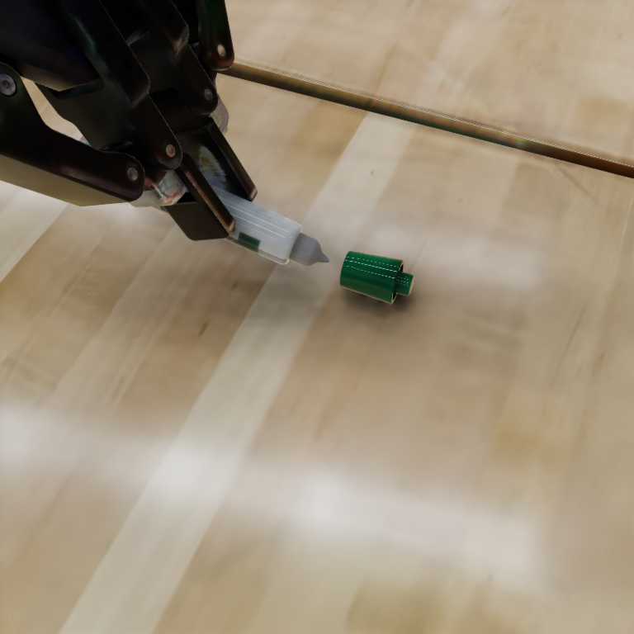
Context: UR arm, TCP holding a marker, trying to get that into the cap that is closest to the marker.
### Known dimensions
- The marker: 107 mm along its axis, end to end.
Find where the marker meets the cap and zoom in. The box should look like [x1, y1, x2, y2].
[170, 150, 360, 340]
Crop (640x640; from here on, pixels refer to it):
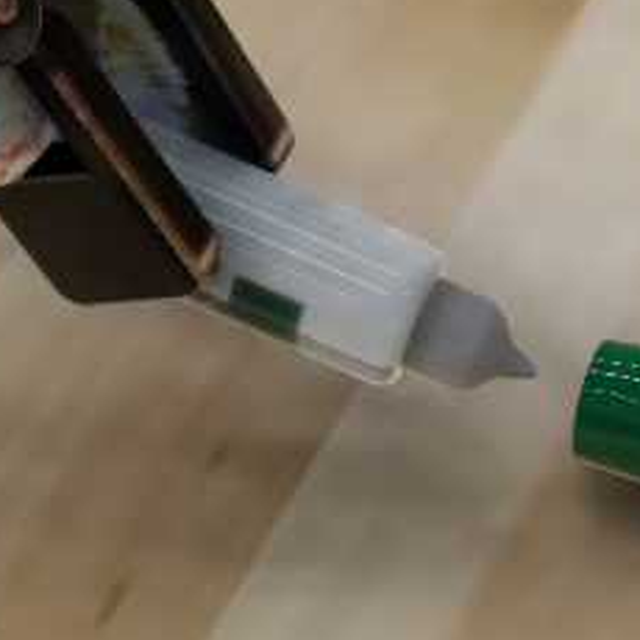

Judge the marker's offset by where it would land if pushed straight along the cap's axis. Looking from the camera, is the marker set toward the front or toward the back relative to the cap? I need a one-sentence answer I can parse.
It is set toward the front.

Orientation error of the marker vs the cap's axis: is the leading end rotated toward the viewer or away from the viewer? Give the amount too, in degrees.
Away, 11°

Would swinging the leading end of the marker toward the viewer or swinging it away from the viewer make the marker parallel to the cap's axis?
Toward

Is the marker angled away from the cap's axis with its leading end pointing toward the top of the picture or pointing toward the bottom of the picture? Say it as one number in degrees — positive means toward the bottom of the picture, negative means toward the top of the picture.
+9

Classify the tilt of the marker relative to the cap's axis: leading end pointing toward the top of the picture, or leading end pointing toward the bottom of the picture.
Down

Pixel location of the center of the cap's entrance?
(591, 398)

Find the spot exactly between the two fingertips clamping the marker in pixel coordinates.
(187, 225)

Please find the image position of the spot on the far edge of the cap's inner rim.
(602, 401)

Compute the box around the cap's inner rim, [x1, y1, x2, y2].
[573, 342, 609, 453]

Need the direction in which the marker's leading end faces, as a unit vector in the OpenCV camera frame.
[0.91, 0.41, -0.01]

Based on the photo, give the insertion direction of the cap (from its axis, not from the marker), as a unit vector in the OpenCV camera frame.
[0.94, 0.26, -0.22]

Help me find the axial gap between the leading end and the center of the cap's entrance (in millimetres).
5.8 mm

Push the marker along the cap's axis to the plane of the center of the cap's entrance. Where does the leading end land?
(584, 386)
